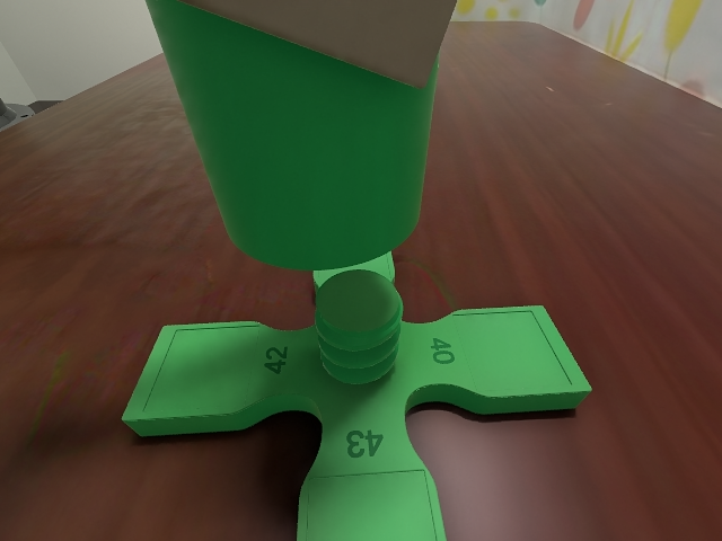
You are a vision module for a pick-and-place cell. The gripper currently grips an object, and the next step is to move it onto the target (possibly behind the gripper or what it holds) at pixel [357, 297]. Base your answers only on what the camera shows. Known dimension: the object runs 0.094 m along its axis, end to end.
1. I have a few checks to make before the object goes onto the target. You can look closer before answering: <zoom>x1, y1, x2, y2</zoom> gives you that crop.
<zoom>40, 0, 450, 410</zoom>
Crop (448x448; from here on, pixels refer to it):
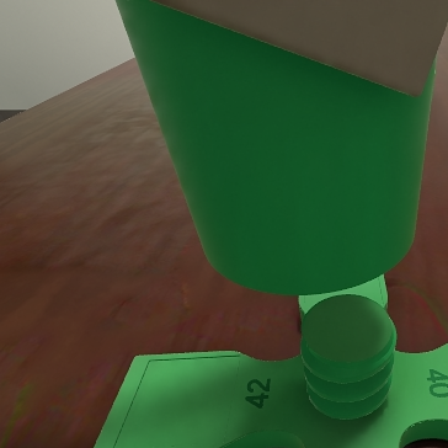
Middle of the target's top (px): (347, 324)
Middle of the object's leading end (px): (310, 224)
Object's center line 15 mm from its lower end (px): (302, 150)
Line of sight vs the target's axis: 42°
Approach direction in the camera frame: [0.01, 0.73, 0.69]
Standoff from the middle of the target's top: 24.5 mm
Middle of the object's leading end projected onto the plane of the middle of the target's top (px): (318, 309)
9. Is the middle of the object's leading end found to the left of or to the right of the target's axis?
Left
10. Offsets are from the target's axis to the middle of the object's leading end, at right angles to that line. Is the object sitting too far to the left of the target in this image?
Yes
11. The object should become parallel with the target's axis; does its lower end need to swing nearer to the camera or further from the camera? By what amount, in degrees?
0°
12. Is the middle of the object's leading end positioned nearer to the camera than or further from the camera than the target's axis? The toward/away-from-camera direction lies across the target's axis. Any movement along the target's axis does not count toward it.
Further
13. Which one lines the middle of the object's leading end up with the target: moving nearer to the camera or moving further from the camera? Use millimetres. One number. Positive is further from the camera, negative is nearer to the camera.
-5.9
